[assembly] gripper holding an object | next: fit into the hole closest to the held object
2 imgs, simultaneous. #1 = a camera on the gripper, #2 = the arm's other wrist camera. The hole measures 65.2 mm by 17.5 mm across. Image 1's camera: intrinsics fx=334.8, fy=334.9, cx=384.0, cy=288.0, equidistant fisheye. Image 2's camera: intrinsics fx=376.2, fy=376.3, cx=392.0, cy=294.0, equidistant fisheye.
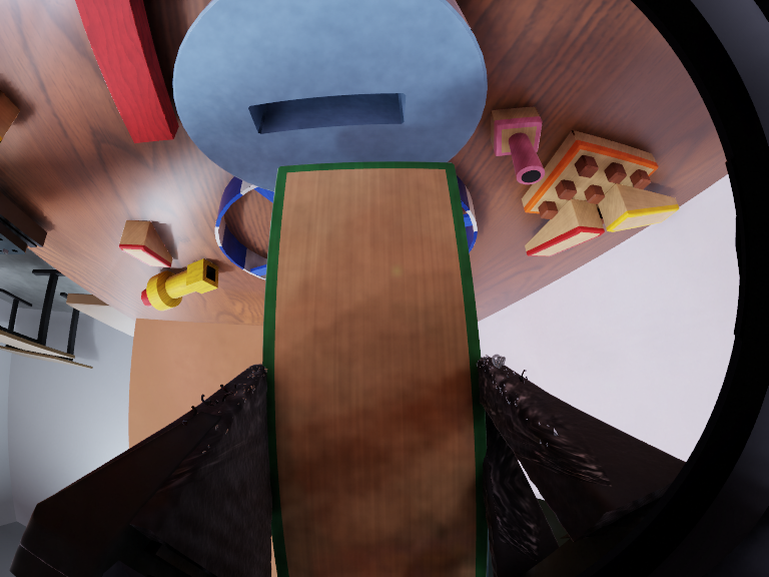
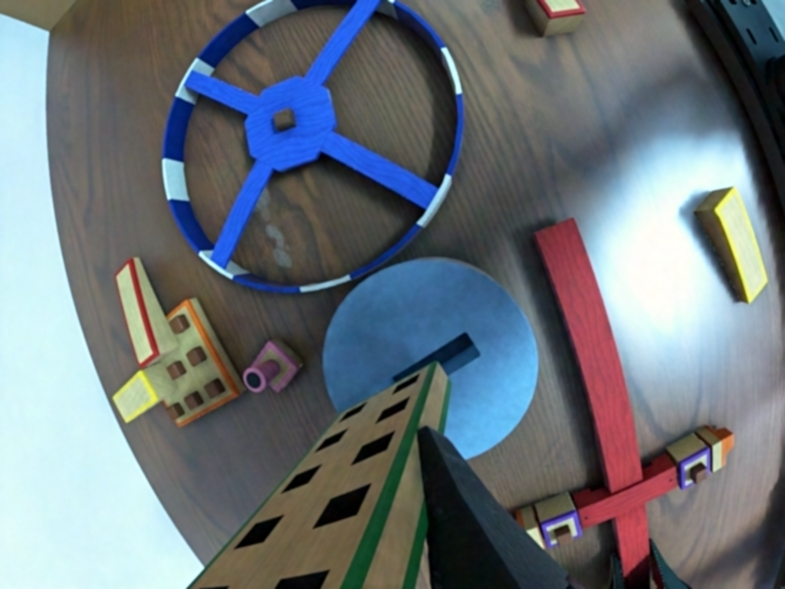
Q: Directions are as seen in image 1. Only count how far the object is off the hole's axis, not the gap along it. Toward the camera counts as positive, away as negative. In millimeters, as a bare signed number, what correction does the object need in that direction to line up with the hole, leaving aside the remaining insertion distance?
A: 2

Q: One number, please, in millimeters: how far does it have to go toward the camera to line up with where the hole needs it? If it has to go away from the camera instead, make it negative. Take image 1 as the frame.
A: +2 mm

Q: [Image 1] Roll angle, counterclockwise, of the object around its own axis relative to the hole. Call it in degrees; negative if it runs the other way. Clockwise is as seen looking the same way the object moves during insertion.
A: -2

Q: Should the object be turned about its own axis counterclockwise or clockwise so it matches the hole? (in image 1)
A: Counterclockwise

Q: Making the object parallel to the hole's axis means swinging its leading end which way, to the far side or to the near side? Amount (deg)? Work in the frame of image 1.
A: Far side, 2 deg

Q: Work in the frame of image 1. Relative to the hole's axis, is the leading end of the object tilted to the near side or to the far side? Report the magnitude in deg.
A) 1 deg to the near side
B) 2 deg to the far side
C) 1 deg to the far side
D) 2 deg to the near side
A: D
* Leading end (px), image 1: (366, 173)
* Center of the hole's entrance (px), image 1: (326, 112)
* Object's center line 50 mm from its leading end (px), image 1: (369, 304)
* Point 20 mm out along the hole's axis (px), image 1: (323, 145)
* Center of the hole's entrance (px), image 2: (427, 371)
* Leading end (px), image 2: (393, 400)
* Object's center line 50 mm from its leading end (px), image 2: (370, 443)
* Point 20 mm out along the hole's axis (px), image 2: (424, 383)
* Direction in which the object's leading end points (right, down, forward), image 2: [0.20, -0.10, 0.98]
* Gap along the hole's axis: 32 mm
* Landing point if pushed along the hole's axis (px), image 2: (402, 379)
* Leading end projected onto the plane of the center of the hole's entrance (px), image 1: (365, 117)
